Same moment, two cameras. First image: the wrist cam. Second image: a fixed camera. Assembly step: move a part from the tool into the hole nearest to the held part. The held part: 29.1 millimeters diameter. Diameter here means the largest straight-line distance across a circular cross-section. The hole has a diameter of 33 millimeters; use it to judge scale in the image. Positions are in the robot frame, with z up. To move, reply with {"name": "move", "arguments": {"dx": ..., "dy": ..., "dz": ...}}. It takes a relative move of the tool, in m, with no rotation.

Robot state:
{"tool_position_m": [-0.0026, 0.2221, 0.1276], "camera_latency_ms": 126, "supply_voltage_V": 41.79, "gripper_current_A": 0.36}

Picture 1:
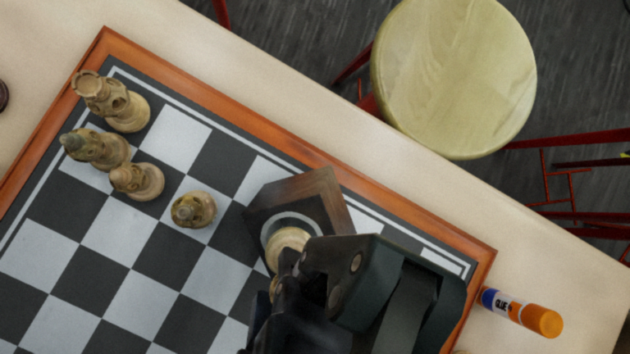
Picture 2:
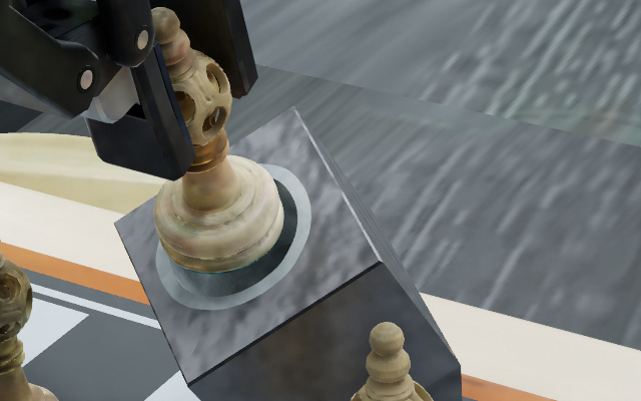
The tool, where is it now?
[-0.0026, 0.2221, 0.1276]
